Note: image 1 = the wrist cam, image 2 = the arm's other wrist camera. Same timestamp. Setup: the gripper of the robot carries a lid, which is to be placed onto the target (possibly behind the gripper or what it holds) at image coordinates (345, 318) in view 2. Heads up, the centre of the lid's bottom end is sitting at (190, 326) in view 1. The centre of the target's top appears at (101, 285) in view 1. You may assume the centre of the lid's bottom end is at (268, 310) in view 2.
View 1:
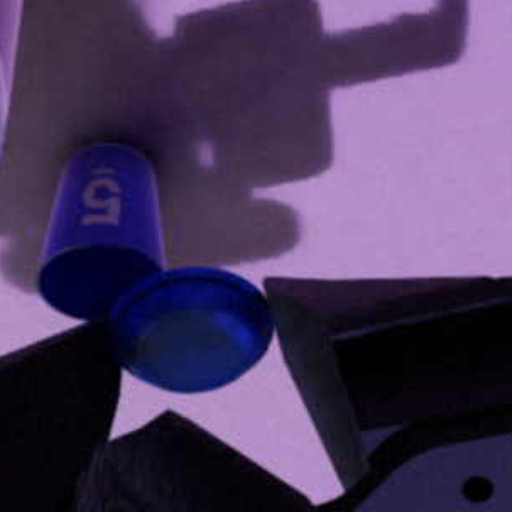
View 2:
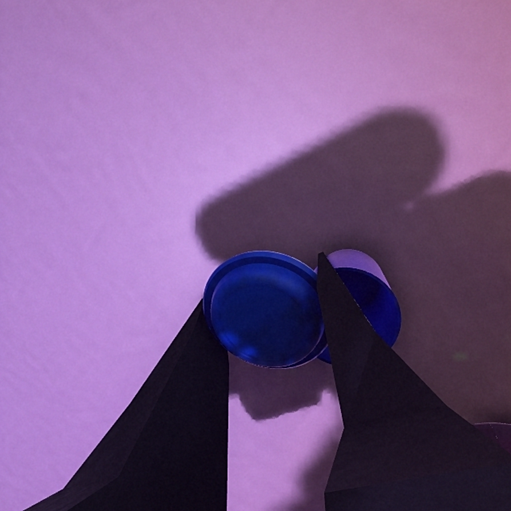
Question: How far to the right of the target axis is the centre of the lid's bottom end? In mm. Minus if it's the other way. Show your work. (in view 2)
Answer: Leading end at (268, 310), target at (345, 318)
Gap along the axis ≈ 6.1 mm
Pushed straight on, it lands at (272, 302)
Its miss has a component of 74.2 px to the left
Scale that way ≈ 3.47 px/mm
Offset = 74.2 / 3.47 = 21.4 mm
Answer: -21.4
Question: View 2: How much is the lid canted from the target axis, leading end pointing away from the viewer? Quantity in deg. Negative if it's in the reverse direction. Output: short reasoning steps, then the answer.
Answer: Leading end at (268, 310)
10 mm back along its center line: (260, 330)
If it were straight, that would be at (261, 324)
The difference has a component of 6.7 px away from the viewer
At about 3.46 px/mm, that's 6.7 / 3.46 = 1.9 mm
Its tail end leans asin(1.9 / 10) = 11° that way, so its leading end points toward the viewer
Answer: -11
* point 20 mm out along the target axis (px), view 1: (96, 366)
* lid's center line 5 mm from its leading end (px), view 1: (192, 343)
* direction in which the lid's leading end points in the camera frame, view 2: [0.24, -0.43, 0.87]
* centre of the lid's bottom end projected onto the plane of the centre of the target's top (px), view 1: (189, 303)
